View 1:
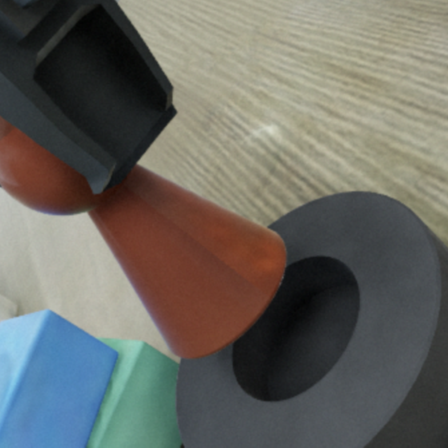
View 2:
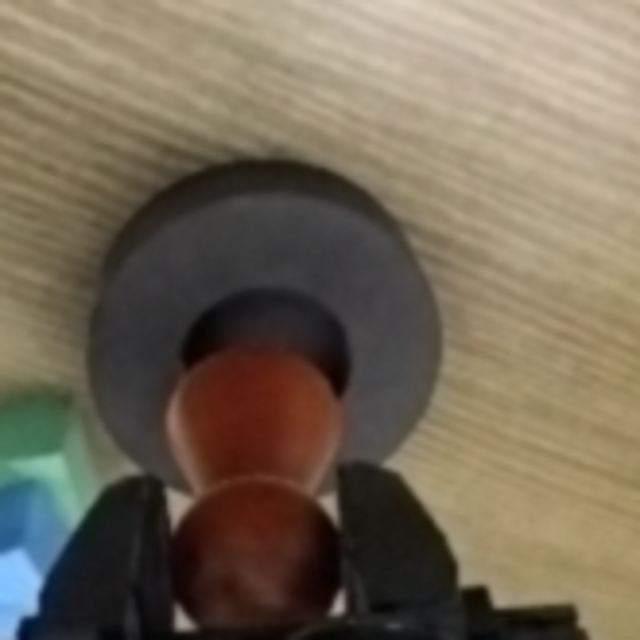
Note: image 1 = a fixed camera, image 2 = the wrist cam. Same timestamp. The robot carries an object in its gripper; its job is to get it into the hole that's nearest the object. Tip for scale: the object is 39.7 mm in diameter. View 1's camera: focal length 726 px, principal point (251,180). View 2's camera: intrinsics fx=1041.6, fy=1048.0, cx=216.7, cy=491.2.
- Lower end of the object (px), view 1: (227,293)
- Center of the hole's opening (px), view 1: (292,324)
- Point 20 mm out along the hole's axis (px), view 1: (243,287)
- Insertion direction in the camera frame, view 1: [0.64, 0.58, 0.50]
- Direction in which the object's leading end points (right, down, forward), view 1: [0.63, 0.66, 0.42]
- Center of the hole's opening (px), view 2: (265,367)
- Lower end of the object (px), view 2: (253,423)
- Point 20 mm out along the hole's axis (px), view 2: (271,411)
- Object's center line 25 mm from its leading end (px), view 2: (254,477)
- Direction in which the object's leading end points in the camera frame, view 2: [0.02, -0.51, 0.86]
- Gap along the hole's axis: 20.5 mm
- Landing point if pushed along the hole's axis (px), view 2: (248,378)
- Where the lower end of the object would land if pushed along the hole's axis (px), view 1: (277,331)
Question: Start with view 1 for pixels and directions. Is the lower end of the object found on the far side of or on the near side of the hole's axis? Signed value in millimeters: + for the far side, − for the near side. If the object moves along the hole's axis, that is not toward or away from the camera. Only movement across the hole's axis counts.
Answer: 3.3
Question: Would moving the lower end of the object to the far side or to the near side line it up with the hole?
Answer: Near side
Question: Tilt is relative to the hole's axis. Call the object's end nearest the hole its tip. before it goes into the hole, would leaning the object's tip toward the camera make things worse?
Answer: yes
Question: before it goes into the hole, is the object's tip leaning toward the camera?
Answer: yes
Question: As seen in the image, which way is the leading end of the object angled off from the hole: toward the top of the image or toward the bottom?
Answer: bottom
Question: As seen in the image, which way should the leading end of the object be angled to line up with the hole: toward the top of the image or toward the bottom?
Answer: top
